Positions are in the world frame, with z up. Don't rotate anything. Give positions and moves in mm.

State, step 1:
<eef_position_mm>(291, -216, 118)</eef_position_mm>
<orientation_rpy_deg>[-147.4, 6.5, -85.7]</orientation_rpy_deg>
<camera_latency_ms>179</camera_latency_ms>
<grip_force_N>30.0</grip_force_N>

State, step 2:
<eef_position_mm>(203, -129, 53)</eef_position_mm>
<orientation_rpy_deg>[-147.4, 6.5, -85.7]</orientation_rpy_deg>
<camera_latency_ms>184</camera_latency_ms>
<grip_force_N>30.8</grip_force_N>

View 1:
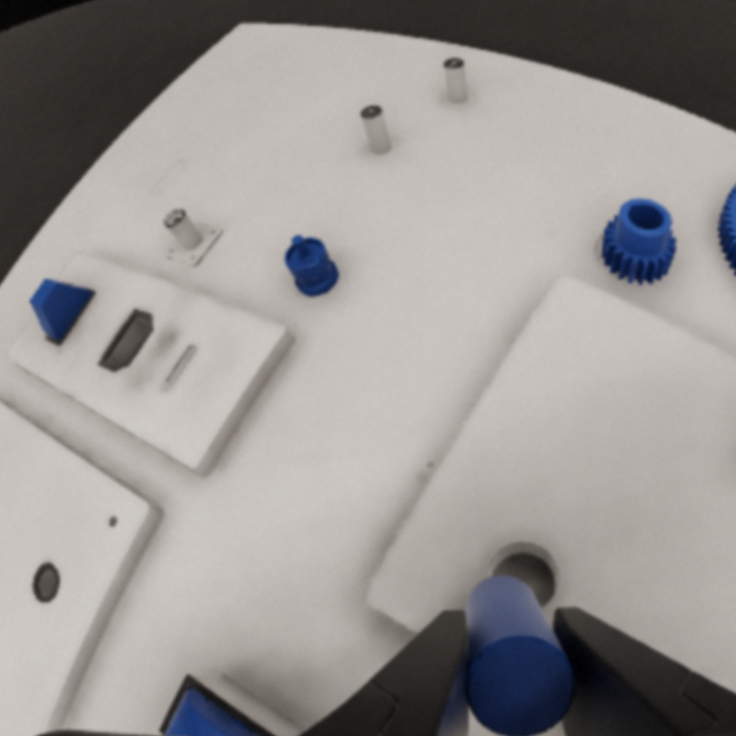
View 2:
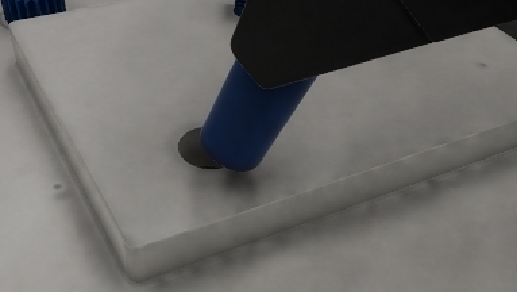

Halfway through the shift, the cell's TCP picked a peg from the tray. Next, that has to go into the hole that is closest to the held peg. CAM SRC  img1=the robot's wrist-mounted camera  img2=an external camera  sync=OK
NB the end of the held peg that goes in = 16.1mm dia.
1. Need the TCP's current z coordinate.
53

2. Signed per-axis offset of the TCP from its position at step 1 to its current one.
(-88, 87, -65)

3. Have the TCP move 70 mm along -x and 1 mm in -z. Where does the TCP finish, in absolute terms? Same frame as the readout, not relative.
(133, -129, 52)
